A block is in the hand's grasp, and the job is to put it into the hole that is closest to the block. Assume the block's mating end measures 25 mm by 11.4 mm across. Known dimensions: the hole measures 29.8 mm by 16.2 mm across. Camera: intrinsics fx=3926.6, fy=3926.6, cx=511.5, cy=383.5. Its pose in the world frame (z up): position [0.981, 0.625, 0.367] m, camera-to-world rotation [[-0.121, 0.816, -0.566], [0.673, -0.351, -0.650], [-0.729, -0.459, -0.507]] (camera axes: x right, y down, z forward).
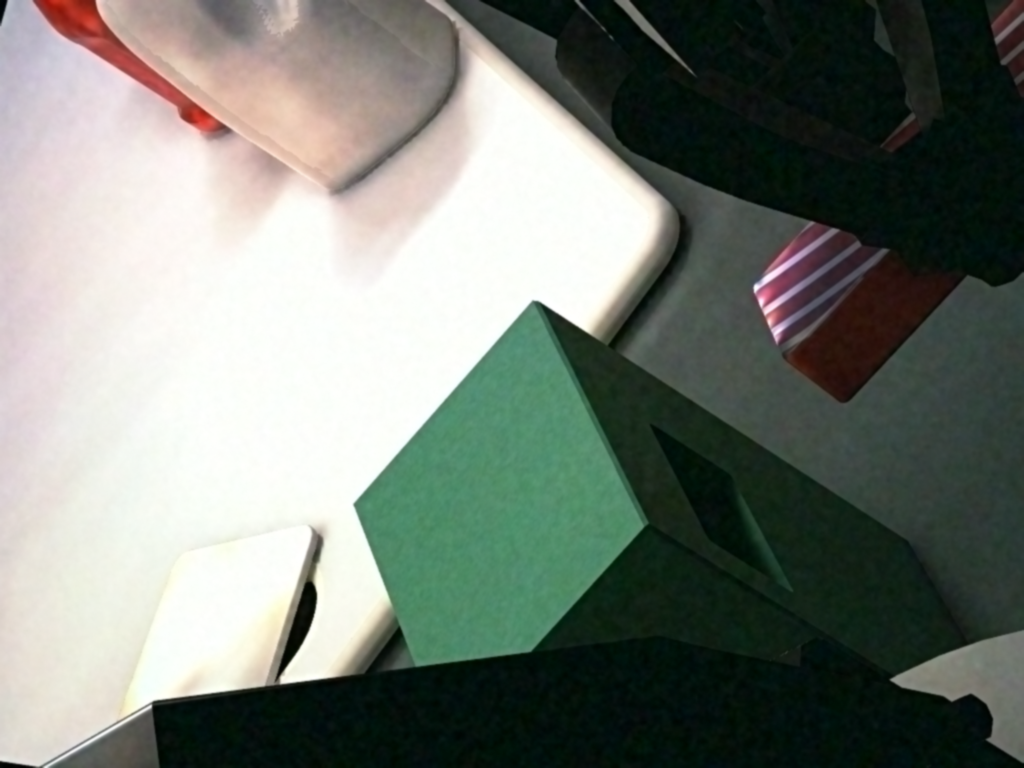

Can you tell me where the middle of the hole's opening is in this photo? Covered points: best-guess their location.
[720, 506]
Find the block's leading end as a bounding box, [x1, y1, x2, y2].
[749, 286, 844, 408]
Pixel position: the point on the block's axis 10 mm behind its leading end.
[845, 293]
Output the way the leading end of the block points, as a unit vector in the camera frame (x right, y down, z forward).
[-0.65, 0.72, 0.25]
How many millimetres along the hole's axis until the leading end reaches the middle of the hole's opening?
21.7 mm
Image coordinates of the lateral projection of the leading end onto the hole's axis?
[825, 390]
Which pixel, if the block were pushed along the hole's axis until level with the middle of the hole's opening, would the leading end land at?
[692, 460]
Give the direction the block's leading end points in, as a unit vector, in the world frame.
[0.52, -0.85, 0.01]
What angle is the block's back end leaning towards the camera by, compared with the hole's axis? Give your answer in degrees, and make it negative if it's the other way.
-1
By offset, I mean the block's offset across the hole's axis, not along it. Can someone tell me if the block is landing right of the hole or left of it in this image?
It's landing left of it.
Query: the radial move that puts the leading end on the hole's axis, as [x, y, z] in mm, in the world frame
[9.3, 5.6, -1.0]
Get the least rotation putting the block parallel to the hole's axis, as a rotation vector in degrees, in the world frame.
[1, 0, 0]
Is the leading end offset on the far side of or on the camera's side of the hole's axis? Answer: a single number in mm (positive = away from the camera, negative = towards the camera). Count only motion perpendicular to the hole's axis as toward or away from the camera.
8.4
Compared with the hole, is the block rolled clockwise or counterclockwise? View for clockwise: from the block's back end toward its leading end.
clockwise
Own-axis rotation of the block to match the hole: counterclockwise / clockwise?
counterclockwise
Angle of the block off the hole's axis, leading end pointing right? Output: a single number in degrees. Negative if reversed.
-1
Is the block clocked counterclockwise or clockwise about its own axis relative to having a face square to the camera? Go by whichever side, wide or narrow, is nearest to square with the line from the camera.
counterclockwise
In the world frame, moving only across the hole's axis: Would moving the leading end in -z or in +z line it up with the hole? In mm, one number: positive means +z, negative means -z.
-1.0
